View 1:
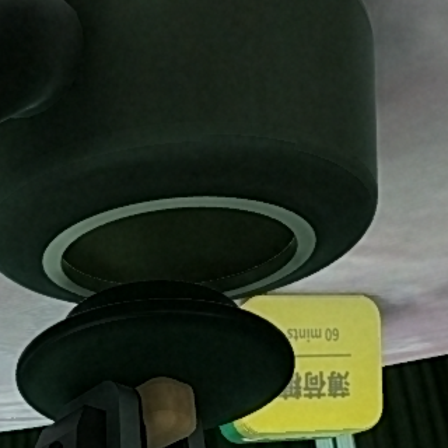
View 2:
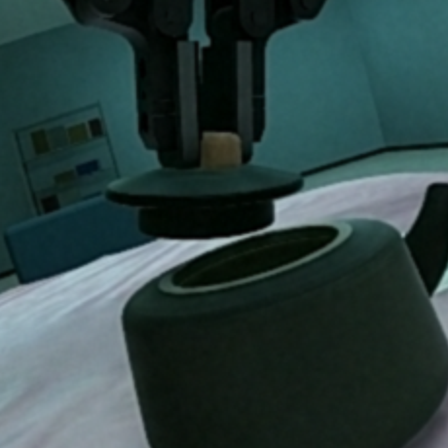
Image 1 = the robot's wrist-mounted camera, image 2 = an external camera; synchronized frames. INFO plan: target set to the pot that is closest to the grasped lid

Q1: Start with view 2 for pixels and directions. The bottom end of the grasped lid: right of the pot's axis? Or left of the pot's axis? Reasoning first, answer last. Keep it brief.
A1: Leading end at (206, 222), pot at (253, 253)
Gap along the axis ≈ 11.0 mm
Pushed straight in, it lands at (216, 256)
Its miss has a component of 36.5 px left
Scale that way ≈ 3.34 px/mm
Offset = 36.5 / 3.34 = 10.9 mm
=> Left

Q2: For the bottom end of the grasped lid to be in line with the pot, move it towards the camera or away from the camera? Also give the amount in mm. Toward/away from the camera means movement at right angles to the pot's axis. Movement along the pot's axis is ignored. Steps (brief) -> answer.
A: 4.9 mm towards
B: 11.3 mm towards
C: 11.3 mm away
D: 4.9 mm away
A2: View 2: leading end at (206, 222), pot at (253, 253)
View 1: leading end at (153, 331), pot at (179, 262)
Let g be the gap along the axis, d the offset away from view 2's camera, and s the offset to the right in view 2
s ≈ -10.9 mm
In view 2 it looks 13.0 mm out along the axis: 0.98 g + 0.21 d + 0.01 s = 13.0
In view 1 it looks -7.4 mm across the axis (right is positive): -0.95 d - 0.31 s = -7.4
Solving: g = 10.9 mm, d = 11.3 mm
=> B

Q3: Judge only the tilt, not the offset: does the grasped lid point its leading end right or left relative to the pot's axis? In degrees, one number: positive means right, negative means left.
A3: -14

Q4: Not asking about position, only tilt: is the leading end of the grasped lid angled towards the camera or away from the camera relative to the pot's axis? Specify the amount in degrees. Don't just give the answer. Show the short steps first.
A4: If it were straight, the grasped lid would be seen about 83° from end-on
It's seen about 78° from end-on
Its back end leans 83 - 78 = 5° towards the camera, so its leading end points away from the camera
=> Away, 5 degrees
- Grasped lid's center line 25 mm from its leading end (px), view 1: (160, 437)
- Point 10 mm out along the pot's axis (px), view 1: (183, 306)
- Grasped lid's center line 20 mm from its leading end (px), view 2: (202, 157)
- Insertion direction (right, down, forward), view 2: [0.25, 0.94, 0.21]
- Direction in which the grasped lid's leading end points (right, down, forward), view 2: [0.00, 0.97, 0.23]
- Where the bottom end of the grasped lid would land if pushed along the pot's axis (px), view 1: (150, 287)

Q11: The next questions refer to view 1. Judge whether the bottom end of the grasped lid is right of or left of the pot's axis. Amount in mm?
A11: Left, 7.0 mm

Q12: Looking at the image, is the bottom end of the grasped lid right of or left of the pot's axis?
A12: Left
